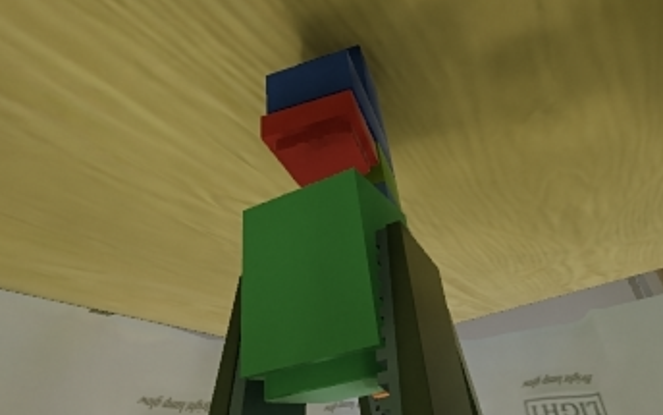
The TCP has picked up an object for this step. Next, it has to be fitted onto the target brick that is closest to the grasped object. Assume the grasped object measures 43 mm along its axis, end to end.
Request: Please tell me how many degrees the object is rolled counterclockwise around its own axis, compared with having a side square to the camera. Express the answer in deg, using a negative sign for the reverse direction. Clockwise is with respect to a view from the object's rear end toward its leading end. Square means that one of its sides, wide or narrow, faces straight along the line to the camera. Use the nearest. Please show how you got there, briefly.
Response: Across its leading end, its midline runs from (280, 230) to (382, 193)
Square to the camera, that would run from (269, 219) to (388, 206)
So it's rolled about 28° counterclockwise
Answer: 28
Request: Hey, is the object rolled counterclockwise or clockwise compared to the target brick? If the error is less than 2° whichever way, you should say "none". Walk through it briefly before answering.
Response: Across its leading end, its midline runs from (280, 230) to (382, 193)
Matched to the target brick, that would run from (274, 226) to (386, 198)
So it's rolled about 11° counterclockwise
Answer: Counterclockwise
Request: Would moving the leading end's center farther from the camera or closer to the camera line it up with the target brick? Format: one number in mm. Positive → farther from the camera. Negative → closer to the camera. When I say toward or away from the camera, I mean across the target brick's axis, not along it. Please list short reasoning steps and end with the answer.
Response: Leading end at (329, 212), target brick at (324, 163)
Gap along the axis ≈ 29.5 mm
Pushed straight on, it lands at (321, 128)
Its miss has a component of 35.1 px closer to the camera
Scale that way ≈ 1.88 px/mm
Offset = 35.1 / 1.88 = 18.7 mm
Answer: 18.7
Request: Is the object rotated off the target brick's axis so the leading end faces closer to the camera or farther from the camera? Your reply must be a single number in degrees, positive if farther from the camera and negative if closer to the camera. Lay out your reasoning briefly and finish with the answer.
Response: Leading end at (329, 212)
30 mm back along its center line: (341, 328)
If it were straight, that would be at (340, 327)
The difference has a component of 1.2 px farther from the camera
At about 1.19 px/mm, that's 1.2 / 1.19 = 1.0 mm
Its rear end leans asin(1.0 / 30) = 2° that way, so its leading end points closer to the camera
Answer: -2
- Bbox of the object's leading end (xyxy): [242, 166, 405, 247]
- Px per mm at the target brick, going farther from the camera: 1.7
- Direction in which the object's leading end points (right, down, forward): [-0.13, -0.83, 0.54]
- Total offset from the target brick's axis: 18.6 mm
